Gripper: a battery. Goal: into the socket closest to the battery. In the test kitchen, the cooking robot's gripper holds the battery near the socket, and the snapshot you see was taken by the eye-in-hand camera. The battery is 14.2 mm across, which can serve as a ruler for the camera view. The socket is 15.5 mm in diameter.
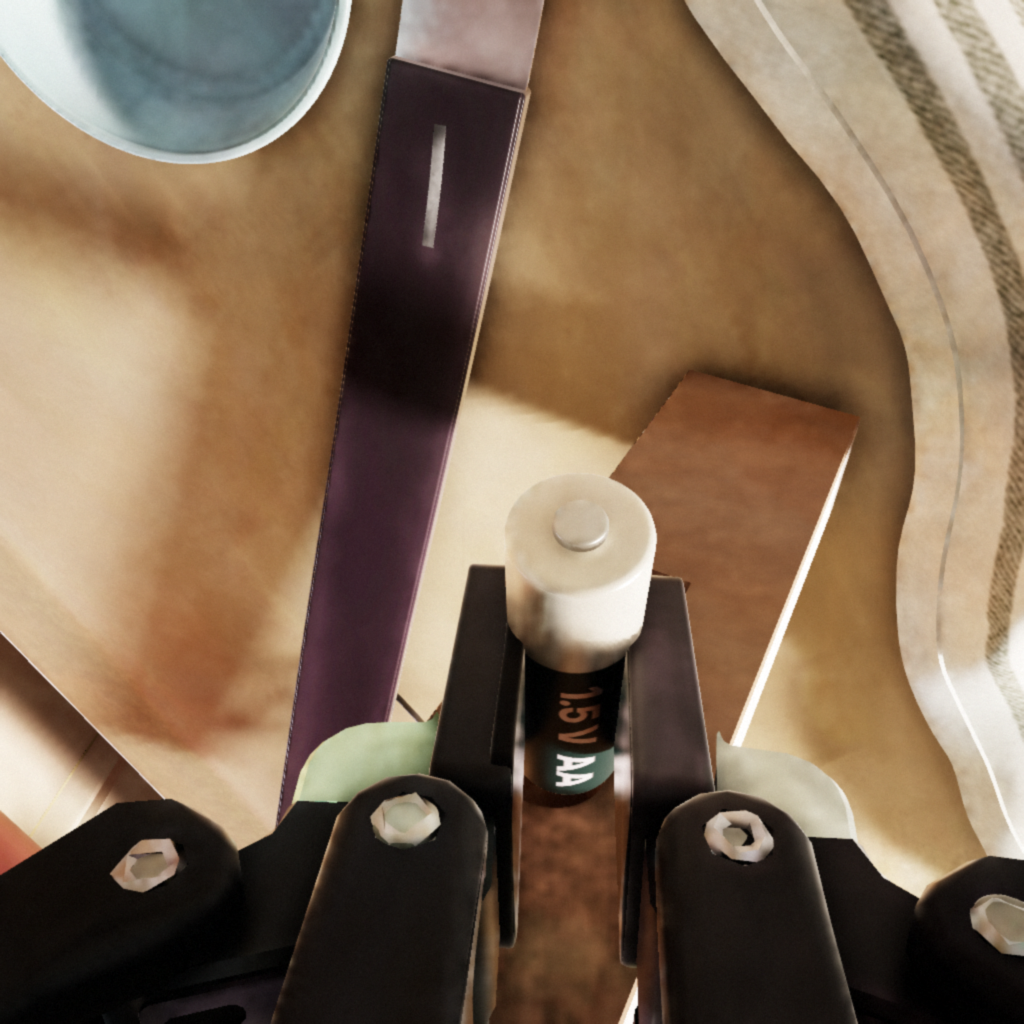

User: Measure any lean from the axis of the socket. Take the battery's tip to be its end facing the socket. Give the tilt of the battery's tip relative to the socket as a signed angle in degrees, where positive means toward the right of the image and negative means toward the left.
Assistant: +2°

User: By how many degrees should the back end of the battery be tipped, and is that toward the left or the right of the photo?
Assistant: 2°, toward the right.

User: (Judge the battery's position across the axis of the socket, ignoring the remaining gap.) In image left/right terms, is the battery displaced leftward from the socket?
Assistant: No

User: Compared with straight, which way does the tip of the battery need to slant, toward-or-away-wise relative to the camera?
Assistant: Toward the camera
